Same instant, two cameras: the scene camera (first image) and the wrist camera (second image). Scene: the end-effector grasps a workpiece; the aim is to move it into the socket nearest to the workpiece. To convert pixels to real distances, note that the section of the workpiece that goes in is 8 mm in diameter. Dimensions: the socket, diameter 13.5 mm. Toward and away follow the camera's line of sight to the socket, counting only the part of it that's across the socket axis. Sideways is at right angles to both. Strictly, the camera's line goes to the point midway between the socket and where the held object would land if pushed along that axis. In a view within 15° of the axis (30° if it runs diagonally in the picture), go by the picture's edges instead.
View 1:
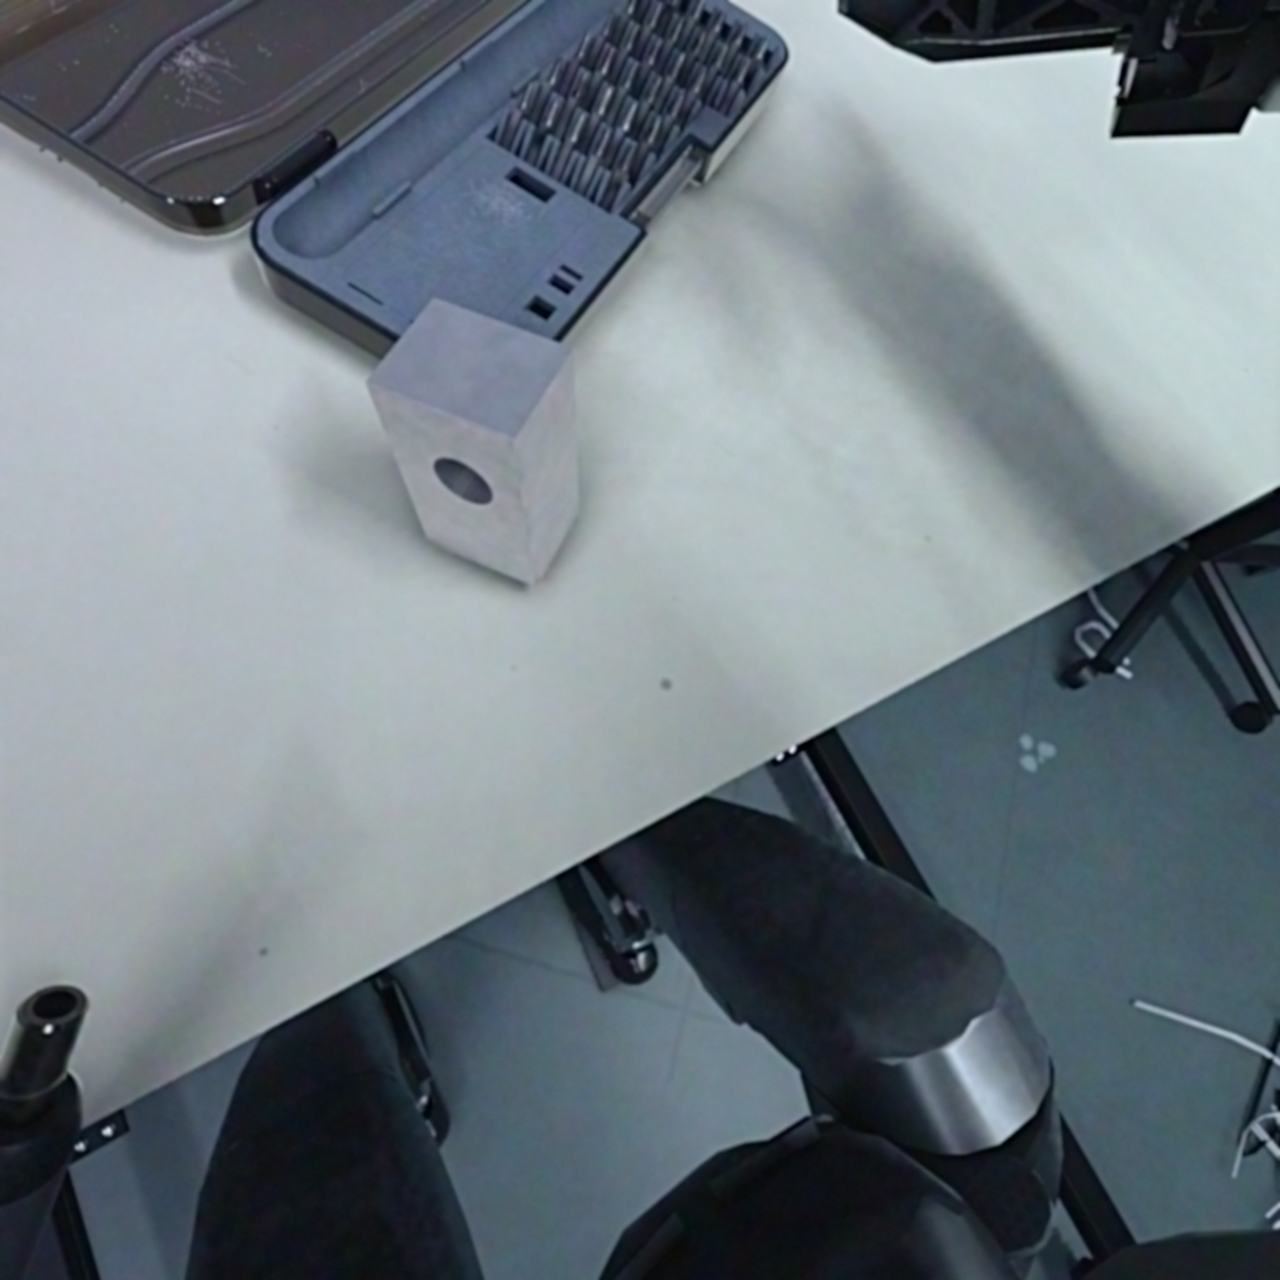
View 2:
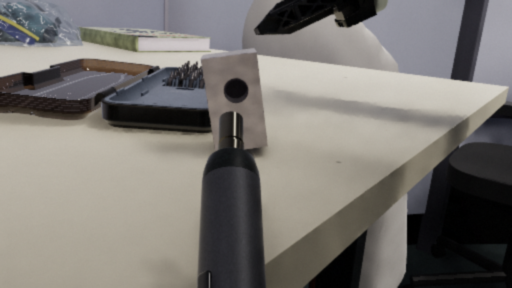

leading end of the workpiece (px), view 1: (55, 1004)
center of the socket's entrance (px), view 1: (463, 482)
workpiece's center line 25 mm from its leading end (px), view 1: (3, 1149)
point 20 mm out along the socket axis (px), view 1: (412, 558)
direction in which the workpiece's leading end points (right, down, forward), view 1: [0.43, -0.89, -0.17]
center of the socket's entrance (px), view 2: (236, 90)
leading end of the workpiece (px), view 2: (231, 118)
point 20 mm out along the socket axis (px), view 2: (236, 97)
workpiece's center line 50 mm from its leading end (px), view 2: (231, 270)
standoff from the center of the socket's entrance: 101.8 mm
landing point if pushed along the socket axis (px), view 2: (229, 75)
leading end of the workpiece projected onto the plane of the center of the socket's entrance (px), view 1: (444, 449)

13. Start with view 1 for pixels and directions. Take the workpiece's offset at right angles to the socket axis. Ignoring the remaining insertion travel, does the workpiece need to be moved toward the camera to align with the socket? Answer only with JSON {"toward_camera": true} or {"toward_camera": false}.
{"toward_camera": false}

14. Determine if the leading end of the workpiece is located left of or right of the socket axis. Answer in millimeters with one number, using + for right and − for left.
-6.3

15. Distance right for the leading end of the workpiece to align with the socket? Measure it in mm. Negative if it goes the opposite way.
6.3

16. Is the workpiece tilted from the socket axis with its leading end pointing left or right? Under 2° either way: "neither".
left

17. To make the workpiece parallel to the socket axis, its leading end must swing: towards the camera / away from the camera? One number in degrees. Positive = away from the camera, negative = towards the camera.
32

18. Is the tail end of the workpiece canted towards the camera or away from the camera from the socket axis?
away

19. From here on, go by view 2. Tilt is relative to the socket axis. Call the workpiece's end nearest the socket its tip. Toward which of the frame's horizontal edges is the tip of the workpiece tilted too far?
Toward the top edge

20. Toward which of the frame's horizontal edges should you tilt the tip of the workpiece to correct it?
Toward the bottom edge
